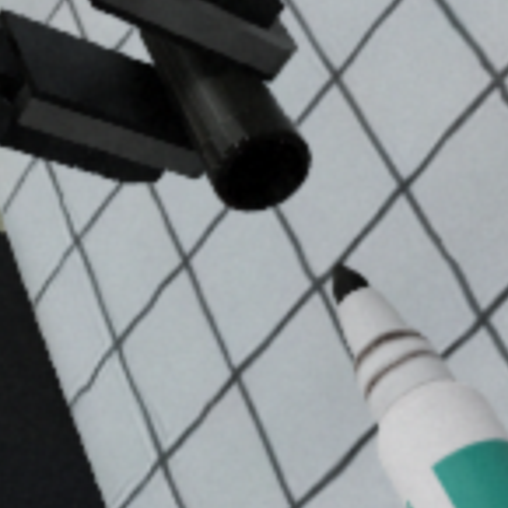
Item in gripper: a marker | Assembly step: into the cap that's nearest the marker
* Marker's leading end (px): (336, 266)
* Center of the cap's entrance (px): (264, 173)
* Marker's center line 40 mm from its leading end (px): (461, 477)
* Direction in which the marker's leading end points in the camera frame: [-0.40, -0.67, 0.62]
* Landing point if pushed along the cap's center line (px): (282, 173)
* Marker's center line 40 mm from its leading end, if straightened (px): (459, 474)
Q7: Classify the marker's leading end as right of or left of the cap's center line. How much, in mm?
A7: Right, 2.4 mm
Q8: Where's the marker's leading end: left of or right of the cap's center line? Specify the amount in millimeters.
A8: Right, 2.4 mm
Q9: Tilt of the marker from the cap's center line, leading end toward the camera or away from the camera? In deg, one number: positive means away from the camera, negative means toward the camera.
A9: -1
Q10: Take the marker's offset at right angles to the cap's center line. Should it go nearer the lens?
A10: Yes
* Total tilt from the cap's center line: 1 degree
